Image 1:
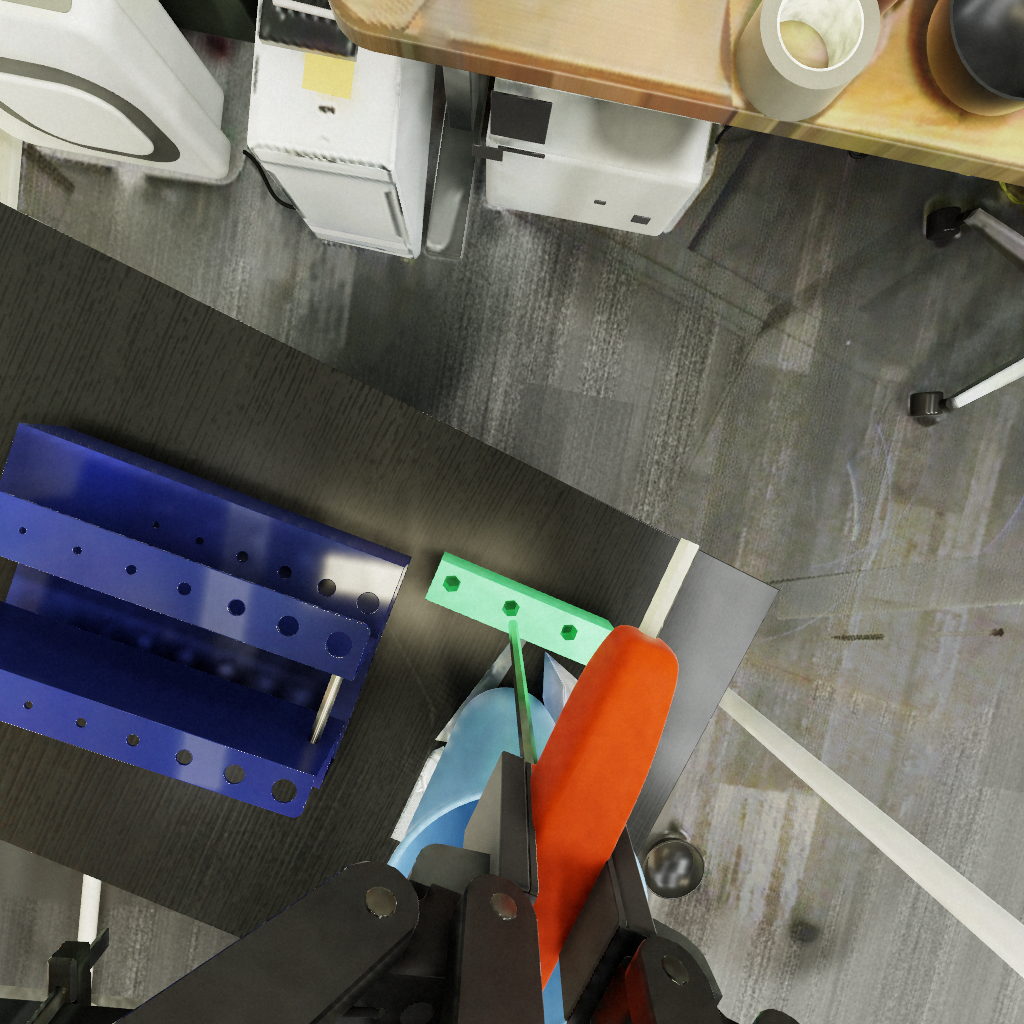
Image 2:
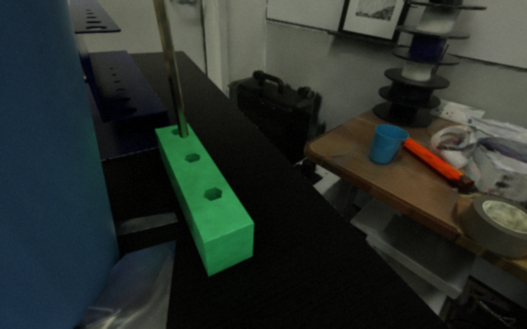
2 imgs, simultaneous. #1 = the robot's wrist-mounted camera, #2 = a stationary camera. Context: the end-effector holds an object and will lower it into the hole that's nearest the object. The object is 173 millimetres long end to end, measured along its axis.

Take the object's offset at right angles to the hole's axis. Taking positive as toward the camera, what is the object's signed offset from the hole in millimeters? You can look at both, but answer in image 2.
+2.2 mm
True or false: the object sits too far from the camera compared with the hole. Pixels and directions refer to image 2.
False
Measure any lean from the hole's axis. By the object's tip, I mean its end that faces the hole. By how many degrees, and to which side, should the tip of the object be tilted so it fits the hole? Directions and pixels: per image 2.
2° to the right
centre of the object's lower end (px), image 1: (512,623)
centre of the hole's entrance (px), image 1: (510,608)
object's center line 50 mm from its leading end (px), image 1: (519,656)
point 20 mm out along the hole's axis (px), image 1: (512,619)
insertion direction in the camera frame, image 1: [-0.05, -0.09, 0.99]
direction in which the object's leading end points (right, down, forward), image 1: [-0.05, -0.06, 1.00]
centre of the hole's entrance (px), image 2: (192,157)
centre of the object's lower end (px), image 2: (184,136)
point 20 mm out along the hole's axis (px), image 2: (188,125)
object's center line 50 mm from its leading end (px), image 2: (170,26)
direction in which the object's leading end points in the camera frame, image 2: [-0.07, 0.81, 0.58]
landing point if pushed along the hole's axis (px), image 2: (188,160)
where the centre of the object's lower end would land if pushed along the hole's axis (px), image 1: (511,614)
